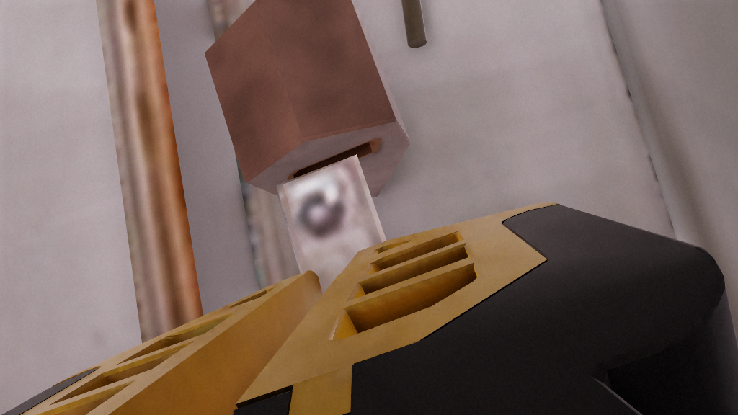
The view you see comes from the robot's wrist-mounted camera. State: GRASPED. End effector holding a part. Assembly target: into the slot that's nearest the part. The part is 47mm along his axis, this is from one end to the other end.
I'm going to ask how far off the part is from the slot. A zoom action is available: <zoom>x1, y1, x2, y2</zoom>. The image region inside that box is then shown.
<zoom>160, 60, 410, 310</zoom>
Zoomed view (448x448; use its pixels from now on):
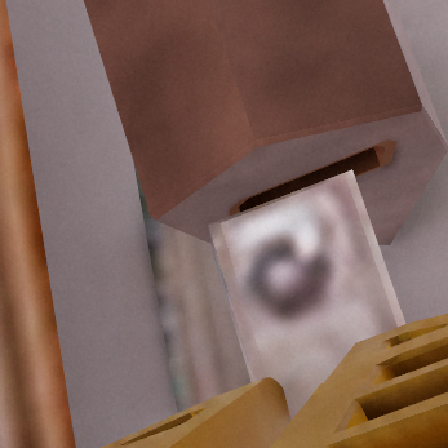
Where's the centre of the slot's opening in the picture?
(309,184)
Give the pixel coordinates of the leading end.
(276,202)
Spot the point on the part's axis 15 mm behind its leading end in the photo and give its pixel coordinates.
(322,348)
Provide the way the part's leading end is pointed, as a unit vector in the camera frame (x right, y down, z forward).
[-0.31, -0.91, 0.27]
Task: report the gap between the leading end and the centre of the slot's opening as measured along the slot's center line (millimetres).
3.9 mm
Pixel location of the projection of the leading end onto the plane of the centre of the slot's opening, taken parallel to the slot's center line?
(263,165)
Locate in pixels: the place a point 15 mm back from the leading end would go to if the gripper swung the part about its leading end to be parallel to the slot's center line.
(325,349)
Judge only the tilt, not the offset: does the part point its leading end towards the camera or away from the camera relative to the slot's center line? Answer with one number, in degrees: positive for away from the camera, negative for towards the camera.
4
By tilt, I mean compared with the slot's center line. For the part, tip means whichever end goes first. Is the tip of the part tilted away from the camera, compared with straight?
Yes
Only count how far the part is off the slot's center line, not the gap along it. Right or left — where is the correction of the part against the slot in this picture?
Right
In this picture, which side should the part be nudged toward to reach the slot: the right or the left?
It should be nudged toward the right.
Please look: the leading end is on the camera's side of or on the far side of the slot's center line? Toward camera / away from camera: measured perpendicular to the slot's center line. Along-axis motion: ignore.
Camera's side
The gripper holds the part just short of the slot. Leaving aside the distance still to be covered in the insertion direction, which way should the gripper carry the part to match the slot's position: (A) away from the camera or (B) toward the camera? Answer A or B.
A
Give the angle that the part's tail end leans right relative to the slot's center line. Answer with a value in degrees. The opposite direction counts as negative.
-1
